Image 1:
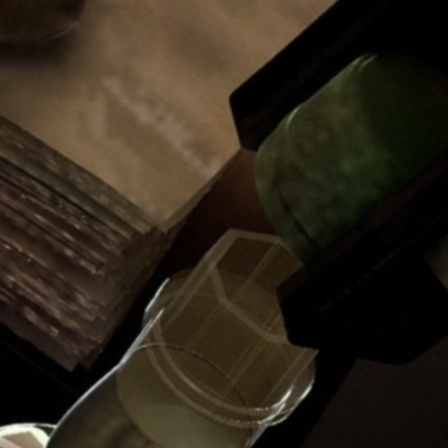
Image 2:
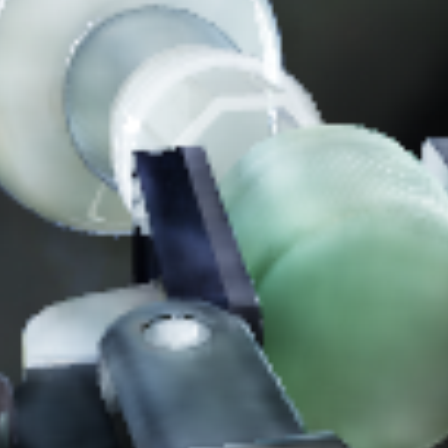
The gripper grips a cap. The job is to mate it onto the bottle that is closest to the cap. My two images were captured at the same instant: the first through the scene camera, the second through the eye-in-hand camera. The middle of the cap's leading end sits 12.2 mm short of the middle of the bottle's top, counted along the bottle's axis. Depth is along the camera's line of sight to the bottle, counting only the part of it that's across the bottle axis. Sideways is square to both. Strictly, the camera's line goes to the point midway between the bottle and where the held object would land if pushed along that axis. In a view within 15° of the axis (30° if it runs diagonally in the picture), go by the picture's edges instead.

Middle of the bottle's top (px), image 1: (274, 287)
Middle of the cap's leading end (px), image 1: (328, 211)
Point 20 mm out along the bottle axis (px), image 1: (349, 189)
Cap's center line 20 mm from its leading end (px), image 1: (428, 127)
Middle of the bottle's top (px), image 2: (252, 186)
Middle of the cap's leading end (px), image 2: (322, 242)
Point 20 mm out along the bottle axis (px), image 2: (314, 241)
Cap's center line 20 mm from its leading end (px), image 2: (371, 341)
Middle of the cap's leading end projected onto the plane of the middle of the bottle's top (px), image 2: (284, 209)
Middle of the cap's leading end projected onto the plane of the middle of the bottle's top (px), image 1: (283, 270)

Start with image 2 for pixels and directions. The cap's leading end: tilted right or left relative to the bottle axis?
Right

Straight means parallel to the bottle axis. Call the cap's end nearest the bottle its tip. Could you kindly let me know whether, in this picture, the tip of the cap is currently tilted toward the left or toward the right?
The tip is tilted toward the right.

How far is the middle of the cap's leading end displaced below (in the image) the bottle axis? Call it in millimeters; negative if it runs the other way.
2.6

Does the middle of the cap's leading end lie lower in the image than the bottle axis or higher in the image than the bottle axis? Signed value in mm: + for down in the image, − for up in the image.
2.6

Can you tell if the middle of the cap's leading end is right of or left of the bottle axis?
Right

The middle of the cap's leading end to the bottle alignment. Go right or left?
Left

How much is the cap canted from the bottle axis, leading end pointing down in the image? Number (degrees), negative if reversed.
-8

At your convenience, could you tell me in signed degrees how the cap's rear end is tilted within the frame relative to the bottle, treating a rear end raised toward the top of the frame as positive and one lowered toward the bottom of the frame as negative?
-8°
